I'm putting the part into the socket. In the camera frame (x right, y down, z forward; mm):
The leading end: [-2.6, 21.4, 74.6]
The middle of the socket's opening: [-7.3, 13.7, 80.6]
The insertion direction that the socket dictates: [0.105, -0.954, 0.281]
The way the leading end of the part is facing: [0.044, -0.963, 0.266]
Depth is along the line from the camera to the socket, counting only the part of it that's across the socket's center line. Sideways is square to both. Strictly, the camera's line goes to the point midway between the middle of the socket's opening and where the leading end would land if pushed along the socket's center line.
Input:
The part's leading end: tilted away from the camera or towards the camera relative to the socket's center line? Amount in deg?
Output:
Towards, 0.7°
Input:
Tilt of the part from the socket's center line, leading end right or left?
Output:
Left
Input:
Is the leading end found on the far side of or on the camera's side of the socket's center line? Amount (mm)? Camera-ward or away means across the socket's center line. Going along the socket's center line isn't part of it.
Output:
Camera's side, 4 mm
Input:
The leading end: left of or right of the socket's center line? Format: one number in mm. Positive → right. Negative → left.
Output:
+5
